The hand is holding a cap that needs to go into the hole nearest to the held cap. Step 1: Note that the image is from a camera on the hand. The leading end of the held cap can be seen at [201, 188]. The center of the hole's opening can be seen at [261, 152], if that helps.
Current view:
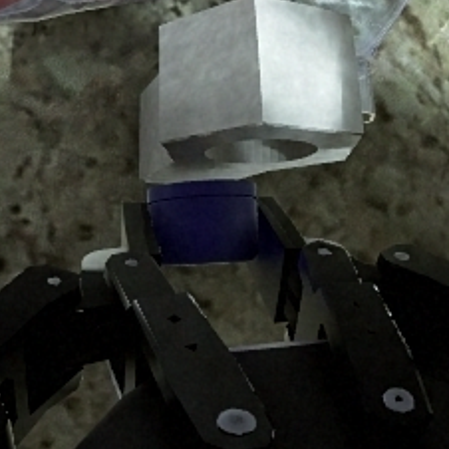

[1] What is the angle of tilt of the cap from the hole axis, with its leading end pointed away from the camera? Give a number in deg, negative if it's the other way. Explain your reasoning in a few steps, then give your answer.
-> If it were straight, the cap would be seen about 81° from end-on
It's seen about 82° from end-on
Its back end leans 82 - 81 = 1° further from the camera, so its leading end points nearer to the camera
Answer: -1
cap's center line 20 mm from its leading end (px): [204, 257]
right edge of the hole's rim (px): [317, 151]
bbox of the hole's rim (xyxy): [204, 139, 318, 163]
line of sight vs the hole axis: 78°
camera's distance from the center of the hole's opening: 16.9 cm
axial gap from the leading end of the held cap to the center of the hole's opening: 10.3 mm
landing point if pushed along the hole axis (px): [201, 153]
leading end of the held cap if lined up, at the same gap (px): [262, 187]
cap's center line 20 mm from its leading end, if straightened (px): [200, 257]
